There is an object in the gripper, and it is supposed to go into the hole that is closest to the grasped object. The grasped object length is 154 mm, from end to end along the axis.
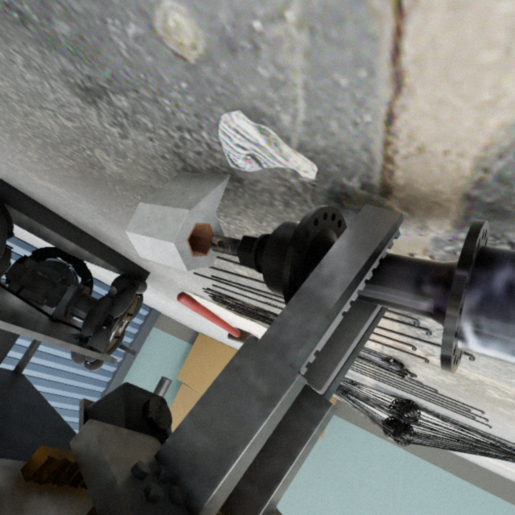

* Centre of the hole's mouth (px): (201, 239)
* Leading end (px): (214, 242)
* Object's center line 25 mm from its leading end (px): (257, 252)
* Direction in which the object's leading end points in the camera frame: [-0.77, -0.18, 0.61]
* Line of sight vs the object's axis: 45°
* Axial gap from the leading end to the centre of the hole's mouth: 1.5 mm
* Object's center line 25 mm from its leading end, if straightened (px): (257, 252)
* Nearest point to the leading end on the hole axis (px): (203, 240)

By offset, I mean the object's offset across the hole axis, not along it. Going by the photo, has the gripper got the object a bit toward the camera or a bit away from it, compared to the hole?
A bit away from the camera, 7.1 mm.

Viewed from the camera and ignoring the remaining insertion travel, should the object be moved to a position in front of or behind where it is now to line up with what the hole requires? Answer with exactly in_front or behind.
in_front
